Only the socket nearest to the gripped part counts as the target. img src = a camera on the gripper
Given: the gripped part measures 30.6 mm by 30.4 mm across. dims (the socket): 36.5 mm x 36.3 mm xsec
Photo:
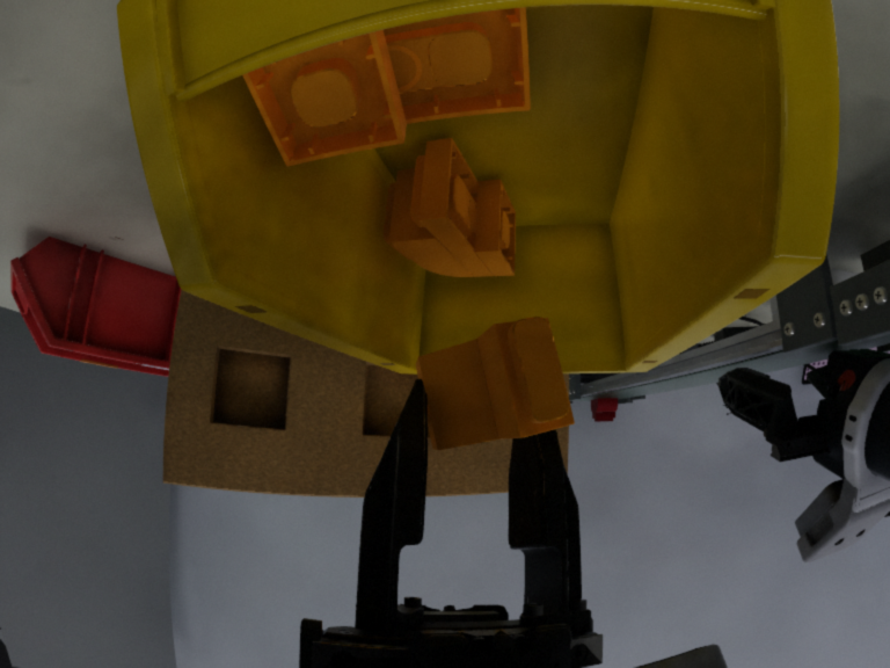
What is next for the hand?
Tilt the gripped part's tail end 5° toward the bottom of the picture and 13° away from the viewer, pivoting on its leading end. Turn it 13° clockwise, as seen from its tail end. Move the gripped part 2.8 mm toward the viewer. Then push it straight in.
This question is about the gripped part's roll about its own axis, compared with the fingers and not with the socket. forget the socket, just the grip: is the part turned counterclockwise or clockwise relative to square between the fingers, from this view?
counterclockwise
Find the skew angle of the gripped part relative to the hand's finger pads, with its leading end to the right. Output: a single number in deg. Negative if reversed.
1
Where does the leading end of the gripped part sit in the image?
x=466, y=397
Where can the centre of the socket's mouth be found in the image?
x=399, y=401
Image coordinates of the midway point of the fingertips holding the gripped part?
x=474, y=386
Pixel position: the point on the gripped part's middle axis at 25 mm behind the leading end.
x=484, y=388
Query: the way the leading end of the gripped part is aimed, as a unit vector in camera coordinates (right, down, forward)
[-0.16, 0.25, 0.95]
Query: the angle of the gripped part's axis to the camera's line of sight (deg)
14
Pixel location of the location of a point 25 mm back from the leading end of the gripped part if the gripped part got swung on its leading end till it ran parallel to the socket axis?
x=503, y=394
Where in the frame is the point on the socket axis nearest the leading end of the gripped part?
x=458, y=395
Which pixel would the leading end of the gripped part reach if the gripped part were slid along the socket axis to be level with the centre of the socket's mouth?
x=405, y=402
